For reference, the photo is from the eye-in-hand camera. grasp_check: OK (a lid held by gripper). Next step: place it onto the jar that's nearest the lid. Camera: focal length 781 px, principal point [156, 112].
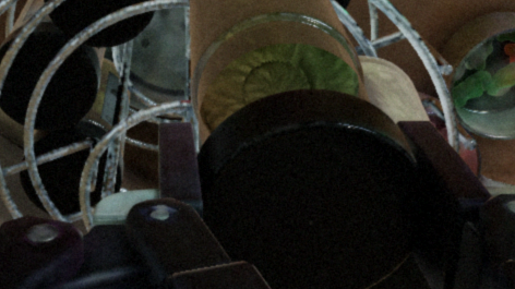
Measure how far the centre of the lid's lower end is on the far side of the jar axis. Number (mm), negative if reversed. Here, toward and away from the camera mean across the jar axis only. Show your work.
Leading end at [300, 183], jar at [278, 98]
Gap along the axis ≈ 39.1 mm
Pushed straight on, it lands at [278, 99]
Its miss has a component of 1.4 px farther from the camera
Scale that way ≈ 3.59 px/mm
Offset = 1.4 / 3.59 = 0.4 mm
Answer: 0.4
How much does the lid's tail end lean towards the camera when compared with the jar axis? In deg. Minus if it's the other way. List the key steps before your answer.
If it were straight, the lid would be seen about 33° from end-on
It's seen about 38° from end-on
Its tail end leans 38 - 33 = 5° farther from the camera, so its leading end points closer to the camera
Answer: -5
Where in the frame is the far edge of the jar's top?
[294, 160]
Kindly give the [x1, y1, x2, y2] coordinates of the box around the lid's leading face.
[190, 87, 411, 265]
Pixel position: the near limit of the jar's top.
[261, 29]
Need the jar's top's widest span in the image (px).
153
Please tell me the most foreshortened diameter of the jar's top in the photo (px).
133
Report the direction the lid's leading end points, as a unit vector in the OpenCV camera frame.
[0.00, -0.53, 0.85]
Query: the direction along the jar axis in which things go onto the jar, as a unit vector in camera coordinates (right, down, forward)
[0.03, -0.45, 0.89]
